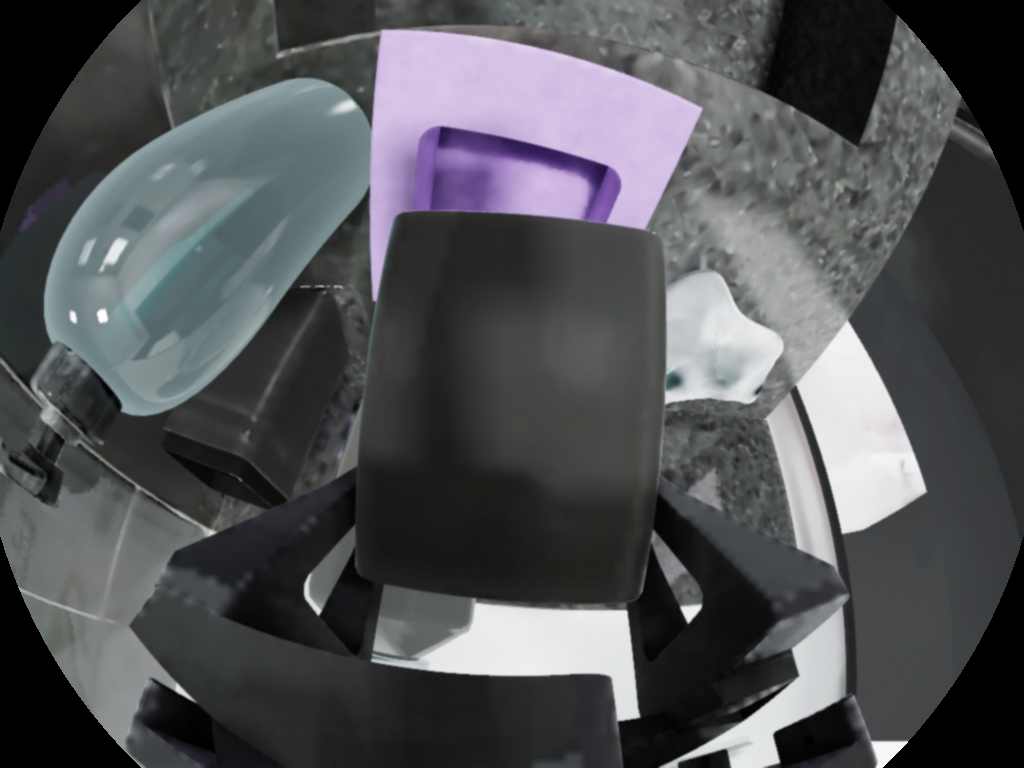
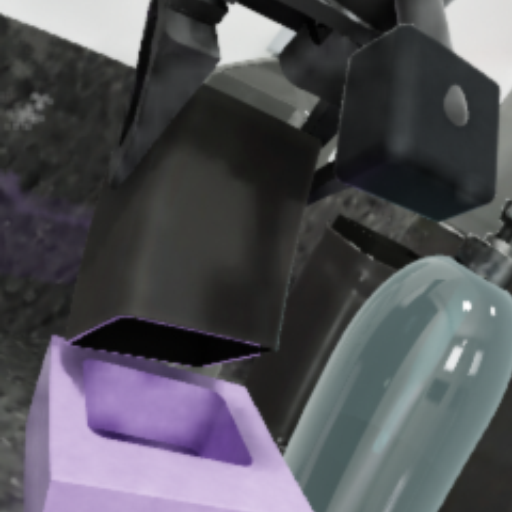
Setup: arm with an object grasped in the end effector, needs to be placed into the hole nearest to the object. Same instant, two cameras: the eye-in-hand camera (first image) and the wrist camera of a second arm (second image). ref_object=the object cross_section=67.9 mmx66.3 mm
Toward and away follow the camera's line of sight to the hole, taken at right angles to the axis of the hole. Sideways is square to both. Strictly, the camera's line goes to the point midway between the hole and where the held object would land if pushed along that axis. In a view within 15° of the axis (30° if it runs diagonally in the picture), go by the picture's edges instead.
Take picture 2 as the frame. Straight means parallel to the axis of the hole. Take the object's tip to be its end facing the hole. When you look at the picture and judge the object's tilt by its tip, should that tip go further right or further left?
The tip should go further left.

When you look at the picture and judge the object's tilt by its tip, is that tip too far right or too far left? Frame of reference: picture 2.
The tip is too far right.

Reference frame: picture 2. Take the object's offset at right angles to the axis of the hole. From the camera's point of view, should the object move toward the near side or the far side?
Toward the far side.

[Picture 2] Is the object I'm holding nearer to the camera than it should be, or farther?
It's nearer than it should be.

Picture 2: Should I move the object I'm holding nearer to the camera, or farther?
I should move it farther.

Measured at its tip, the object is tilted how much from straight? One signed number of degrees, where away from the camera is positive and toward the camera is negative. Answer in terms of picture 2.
-28.9°

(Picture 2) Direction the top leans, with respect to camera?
Away from the camera.

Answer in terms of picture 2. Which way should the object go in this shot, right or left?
It should go right.

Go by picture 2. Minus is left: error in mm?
-8.6 mm

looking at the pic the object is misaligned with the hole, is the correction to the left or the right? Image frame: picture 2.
to the right
